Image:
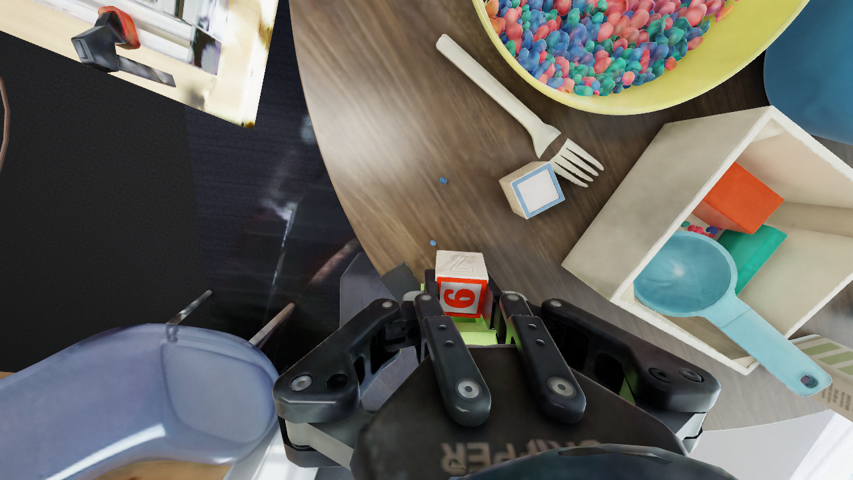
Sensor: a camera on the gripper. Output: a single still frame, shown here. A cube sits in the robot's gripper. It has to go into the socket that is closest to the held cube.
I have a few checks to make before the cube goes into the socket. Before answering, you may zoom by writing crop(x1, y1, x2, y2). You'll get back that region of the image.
crop(410, 250, 510, 350)
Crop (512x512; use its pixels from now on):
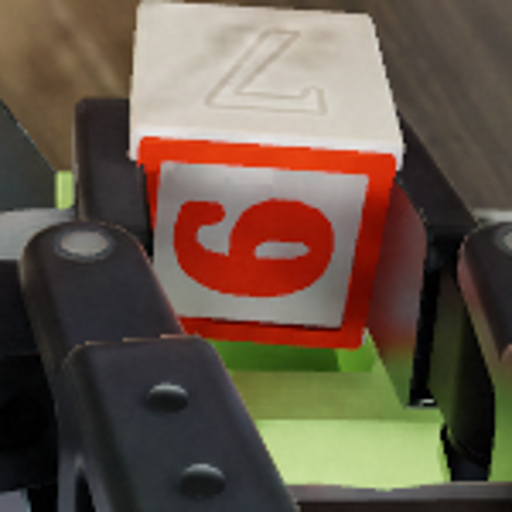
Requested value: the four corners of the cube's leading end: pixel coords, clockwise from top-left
(123, 183), (339, 198), (367, 357), (114, 338)
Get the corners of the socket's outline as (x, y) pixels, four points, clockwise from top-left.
(110, 201), (333, 205), (379, 372), (117, 368)
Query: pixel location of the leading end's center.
(235, 263)
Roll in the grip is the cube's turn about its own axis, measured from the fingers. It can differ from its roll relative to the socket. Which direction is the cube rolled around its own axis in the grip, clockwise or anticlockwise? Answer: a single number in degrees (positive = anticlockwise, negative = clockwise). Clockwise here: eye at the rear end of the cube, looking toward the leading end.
-5.9
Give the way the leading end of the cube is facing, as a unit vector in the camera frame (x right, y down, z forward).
[-0.04, 0.89, 0.46]
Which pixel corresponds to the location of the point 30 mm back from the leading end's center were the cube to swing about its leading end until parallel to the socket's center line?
(256, 69)
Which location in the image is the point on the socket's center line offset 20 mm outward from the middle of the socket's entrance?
(247, 155)
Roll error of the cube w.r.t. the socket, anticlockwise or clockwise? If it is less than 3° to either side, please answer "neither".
Clockwise
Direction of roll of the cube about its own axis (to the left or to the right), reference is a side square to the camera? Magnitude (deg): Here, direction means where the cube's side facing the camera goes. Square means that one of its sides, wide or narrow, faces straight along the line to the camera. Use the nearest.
Right, 6.8°
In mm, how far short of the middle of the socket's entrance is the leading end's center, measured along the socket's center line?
2.3 mm
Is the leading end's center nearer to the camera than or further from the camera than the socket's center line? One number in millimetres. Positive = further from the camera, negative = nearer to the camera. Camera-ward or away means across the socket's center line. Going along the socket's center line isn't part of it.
0.7
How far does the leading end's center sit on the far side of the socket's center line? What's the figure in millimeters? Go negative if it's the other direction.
0.7
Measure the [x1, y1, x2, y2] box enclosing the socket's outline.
[110, 201, 379, 372]
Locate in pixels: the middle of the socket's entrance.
(234, 280)
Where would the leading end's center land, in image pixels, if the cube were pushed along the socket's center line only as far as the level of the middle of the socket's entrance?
(234, 276)
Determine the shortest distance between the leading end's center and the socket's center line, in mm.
0.7 mm
